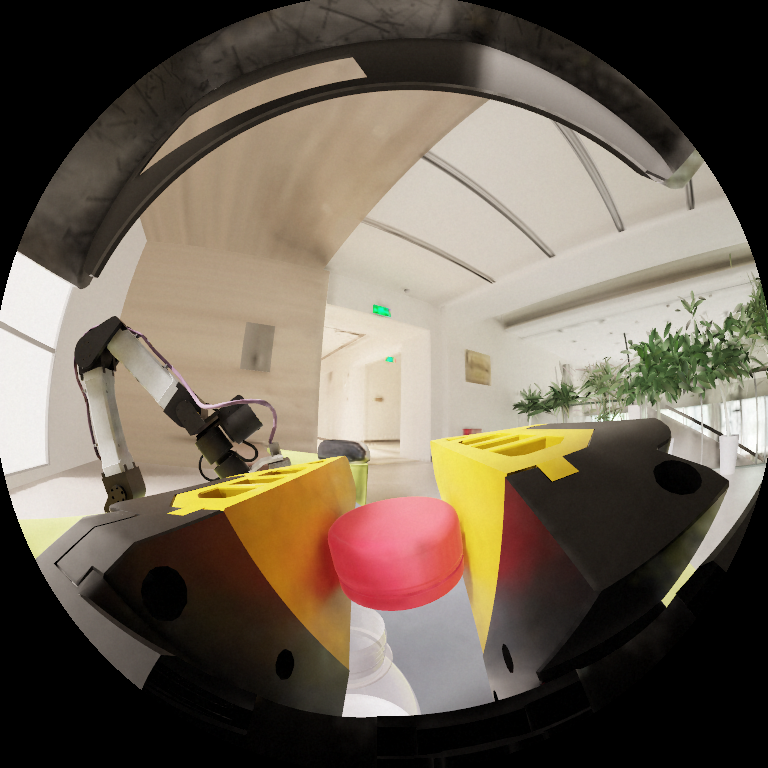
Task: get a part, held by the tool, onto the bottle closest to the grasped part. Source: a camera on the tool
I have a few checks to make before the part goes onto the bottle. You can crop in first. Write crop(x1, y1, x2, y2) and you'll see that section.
crop(210, 420, 550, 760)
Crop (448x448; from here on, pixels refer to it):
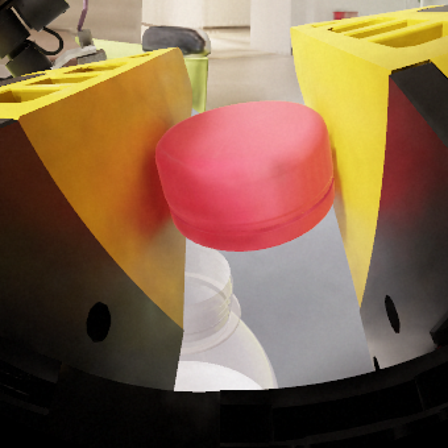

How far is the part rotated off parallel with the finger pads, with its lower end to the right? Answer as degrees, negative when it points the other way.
0

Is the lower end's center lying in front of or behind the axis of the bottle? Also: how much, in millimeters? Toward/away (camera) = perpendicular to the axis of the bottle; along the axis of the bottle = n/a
in front, 9.1 mm

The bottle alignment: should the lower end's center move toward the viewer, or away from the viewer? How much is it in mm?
away, 9.1 mm

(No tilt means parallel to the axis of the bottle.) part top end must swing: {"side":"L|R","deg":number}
{"side":"R","deg":11}

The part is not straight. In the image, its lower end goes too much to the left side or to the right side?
right

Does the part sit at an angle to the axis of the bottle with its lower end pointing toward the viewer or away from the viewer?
away

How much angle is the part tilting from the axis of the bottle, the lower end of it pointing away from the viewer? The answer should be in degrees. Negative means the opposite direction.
+2
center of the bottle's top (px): [174, 277]
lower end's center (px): [252, 200]
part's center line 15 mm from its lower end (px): [240, 135]
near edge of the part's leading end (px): [264, 250]
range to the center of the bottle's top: 10.0 cm
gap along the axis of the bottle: 30.9 mm
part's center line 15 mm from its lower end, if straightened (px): [256, 132]
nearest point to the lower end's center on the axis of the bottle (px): [170, 178]
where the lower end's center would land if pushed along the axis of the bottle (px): [246, 302]
